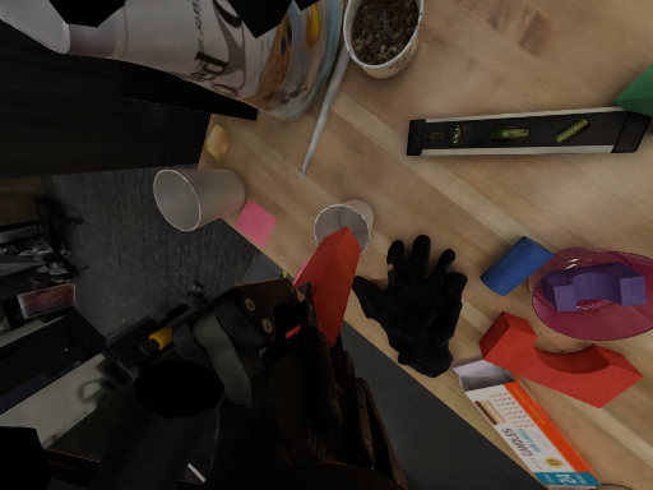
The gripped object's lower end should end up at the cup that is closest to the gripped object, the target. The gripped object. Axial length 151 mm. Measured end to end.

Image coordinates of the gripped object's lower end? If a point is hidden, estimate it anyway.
[342, 242]

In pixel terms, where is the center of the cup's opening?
[340, 233]

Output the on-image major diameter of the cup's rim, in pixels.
56 px

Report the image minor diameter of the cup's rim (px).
49 px

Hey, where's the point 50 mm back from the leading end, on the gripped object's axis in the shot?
[333, 262]

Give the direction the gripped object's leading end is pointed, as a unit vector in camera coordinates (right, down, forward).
[0.25, -0.44, 0.86]

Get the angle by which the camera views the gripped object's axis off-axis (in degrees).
28.3 degrees

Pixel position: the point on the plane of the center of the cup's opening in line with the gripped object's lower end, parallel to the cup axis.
[346, 238]

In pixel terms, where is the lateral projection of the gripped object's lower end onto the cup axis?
[336, 237]

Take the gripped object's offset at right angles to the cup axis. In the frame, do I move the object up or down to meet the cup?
up

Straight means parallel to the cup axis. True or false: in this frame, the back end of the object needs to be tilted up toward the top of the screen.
True

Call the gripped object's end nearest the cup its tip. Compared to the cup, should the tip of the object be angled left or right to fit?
Right.

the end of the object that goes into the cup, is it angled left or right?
left
